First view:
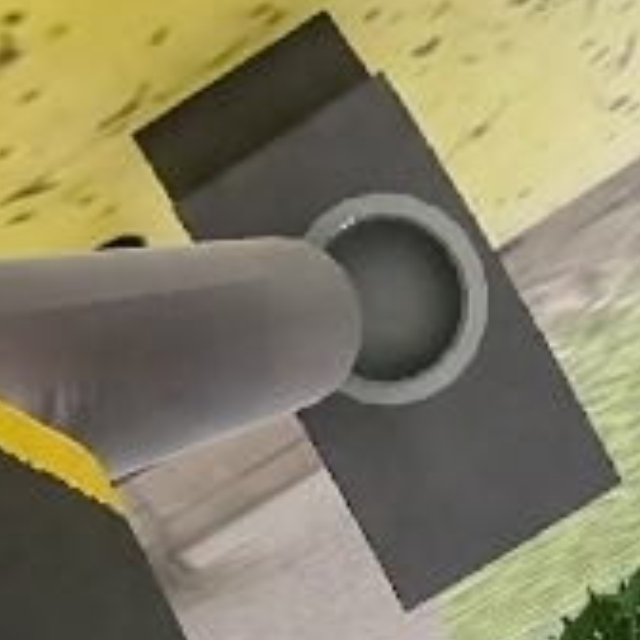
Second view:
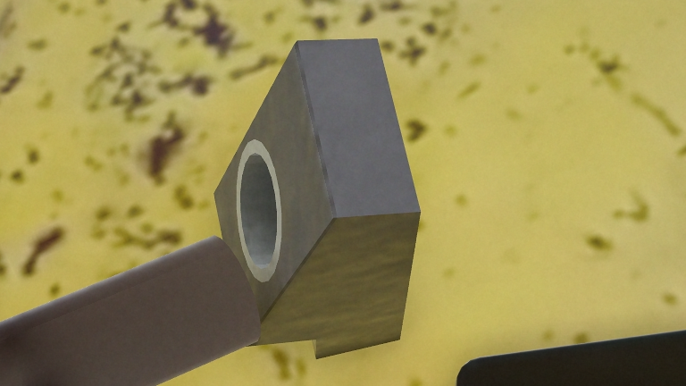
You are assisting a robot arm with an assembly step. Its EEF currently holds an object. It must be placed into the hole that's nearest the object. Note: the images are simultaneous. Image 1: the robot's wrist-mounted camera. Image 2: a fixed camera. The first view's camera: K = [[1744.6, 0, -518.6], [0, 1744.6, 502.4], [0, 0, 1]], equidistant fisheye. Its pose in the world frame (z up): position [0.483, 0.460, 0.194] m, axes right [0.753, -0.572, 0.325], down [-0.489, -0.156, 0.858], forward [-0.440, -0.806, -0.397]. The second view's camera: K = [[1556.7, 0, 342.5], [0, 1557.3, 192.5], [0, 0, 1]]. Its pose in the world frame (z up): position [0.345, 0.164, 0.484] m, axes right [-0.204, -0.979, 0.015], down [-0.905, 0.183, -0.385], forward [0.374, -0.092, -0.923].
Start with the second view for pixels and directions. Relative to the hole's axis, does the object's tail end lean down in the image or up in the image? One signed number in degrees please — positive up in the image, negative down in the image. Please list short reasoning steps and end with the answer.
Leading end at [233, 288]
50 mm back along its center line: [54, 364]
If it were straight, that would be at [40, 305]
The difference has a component of 59.6 px down in the image
At about 4.04 px/mm, that's 59.6 / 4.04 = 14.8 mm
Its tail end leans asin(14.8 / 50) = 17° that way, so its leading end points up in the image
Answer: -17
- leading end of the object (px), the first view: [282, 323]
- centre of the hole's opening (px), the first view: [386, 298]
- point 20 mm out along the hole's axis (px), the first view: [392, 298]
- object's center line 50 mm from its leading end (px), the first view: [185, 344]
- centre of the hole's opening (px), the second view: [258, 210]
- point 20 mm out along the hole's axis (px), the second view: [184, 215]
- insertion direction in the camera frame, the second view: [0.93, -0.06, 0.36]
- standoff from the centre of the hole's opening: 8.7 mm
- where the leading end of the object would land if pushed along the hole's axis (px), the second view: [265, 286]
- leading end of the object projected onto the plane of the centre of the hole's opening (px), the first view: [282, 323]
